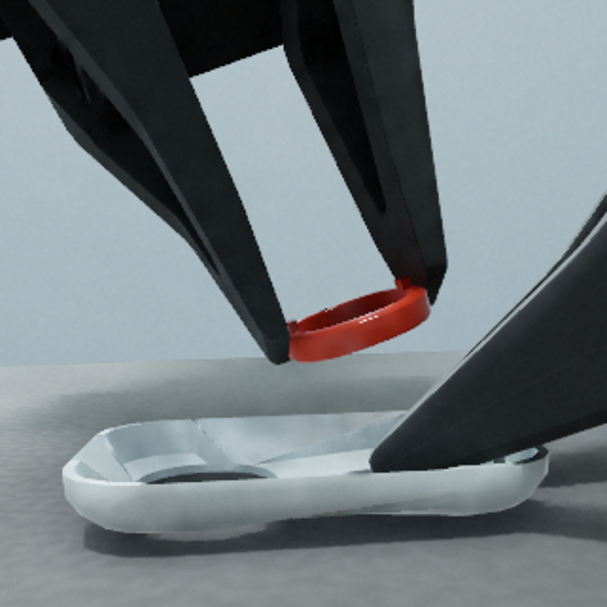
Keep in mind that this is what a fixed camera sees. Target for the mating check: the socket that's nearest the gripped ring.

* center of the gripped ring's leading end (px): (357, 335)
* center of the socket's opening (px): (304, 443)
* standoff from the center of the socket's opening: 11 mm
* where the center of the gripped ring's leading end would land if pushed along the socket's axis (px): (358, 408)
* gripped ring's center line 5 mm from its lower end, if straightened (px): (357, 301)
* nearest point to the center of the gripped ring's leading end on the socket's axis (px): (301, 348)

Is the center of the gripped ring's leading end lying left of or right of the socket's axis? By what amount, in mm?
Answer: right, 7 mm

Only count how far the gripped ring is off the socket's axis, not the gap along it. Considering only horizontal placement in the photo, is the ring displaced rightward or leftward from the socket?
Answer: It's displaced rightward.

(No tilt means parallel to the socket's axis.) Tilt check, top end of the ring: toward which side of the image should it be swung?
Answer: Right

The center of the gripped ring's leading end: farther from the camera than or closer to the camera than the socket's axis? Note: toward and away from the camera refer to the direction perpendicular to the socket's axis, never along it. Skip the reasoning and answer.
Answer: farther

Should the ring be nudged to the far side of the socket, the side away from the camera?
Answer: No

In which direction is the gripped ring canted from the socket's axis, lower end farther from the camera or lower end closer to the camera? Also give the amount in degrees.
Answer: farther, 5°

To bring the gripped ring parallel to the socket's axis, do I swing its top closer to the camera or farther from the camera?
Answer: farther
